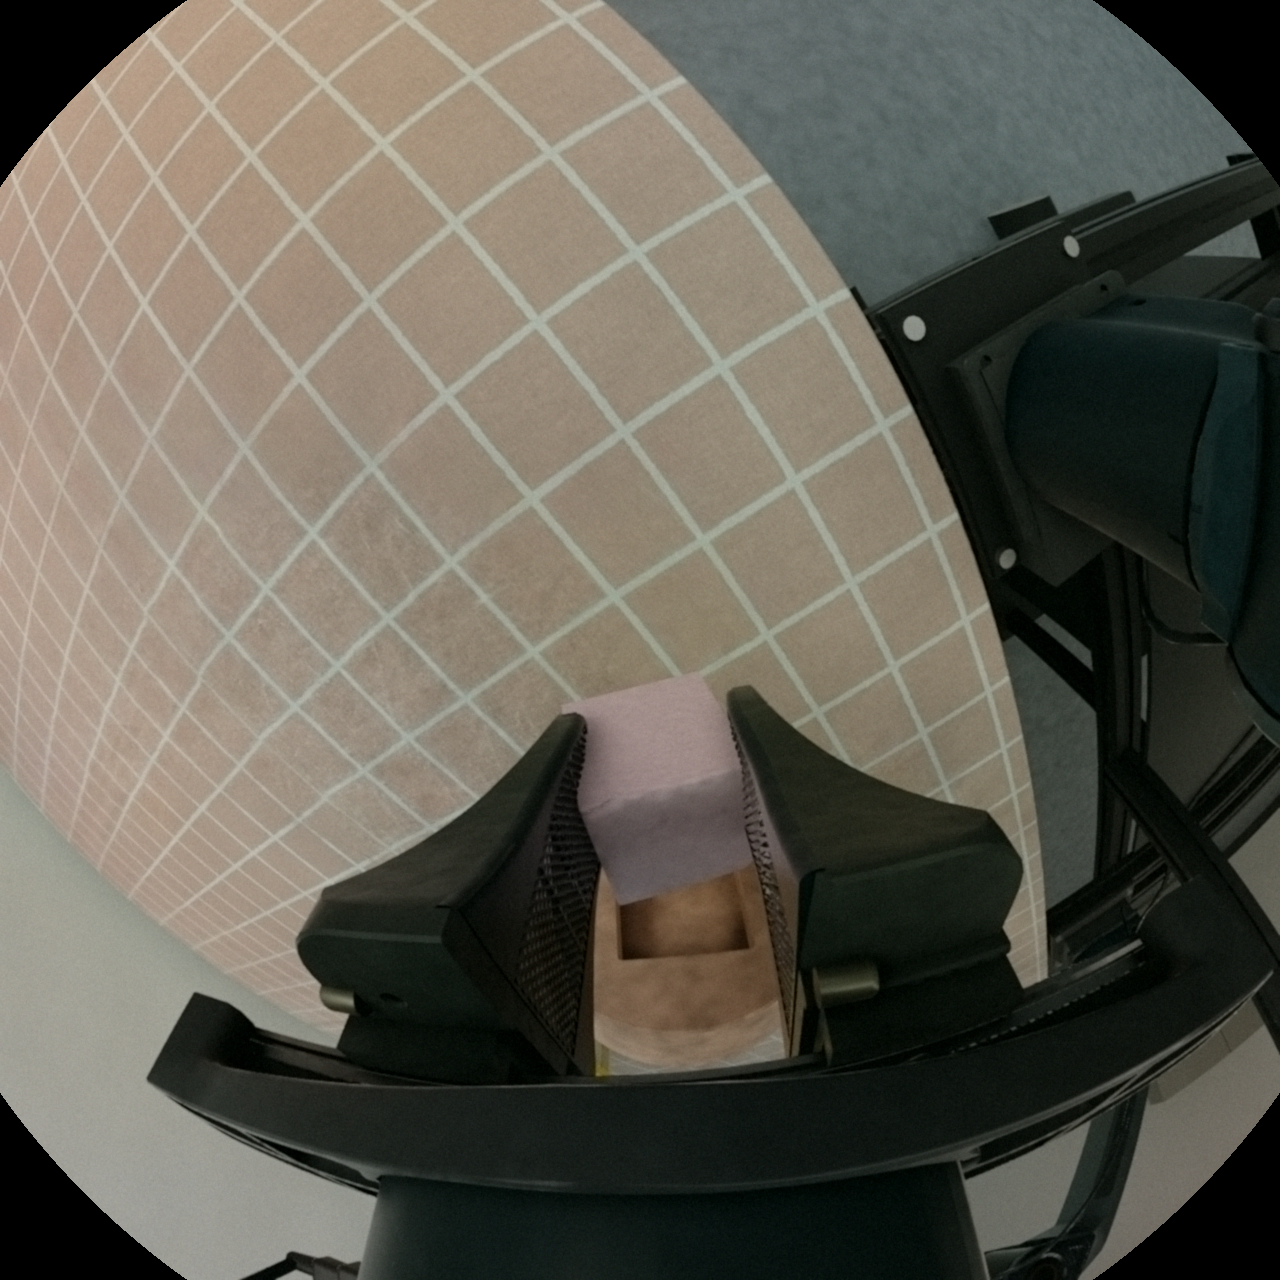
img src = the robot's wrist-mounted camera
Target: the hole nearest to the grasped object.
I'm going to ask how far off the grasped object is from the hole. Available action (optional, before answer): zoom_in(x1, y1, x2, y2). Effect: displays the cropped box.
zoom_in(510, 680, 850, 1020)
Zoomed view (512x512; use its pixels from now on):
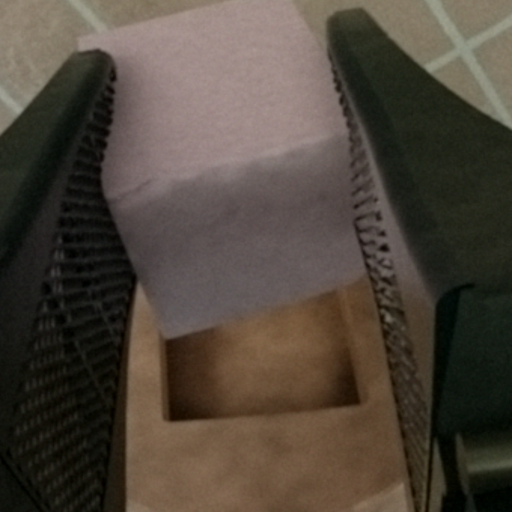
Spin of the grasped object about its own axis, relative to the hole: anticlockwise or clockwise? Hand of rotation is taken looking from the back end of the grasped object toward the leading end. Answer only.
anticlockwise
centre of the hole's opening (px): (254, 329)
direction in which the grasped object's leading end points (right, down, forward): [0.20, 0.87, 0.45]
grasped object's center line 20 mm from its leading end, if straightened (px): (235, 140)
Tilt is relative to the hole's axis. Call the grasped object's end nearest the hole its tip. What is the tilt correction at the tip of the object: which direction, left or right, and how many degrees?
Left, 6°
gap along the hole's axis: 29 mm
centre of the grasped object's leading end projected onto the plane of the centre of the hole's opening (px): (253, 328)
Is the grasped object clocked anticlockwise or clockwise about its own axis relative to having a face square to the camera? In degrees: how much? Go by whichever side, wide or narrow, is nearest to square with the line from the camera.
anticlockwise, 3°
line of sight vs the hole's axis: 34°
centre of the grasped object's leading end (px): (243, 229)
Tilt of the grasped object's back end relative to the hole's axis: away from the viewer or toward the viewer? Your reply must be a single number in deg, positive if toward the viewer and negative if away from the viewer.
-1
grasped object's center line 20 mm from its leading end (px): (221, 140)
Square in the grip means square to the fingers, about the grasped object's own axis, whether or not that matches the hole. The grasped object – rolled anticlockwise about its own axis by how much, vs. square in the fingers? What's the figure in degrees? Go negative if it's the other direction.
11
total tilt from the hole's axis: 6°
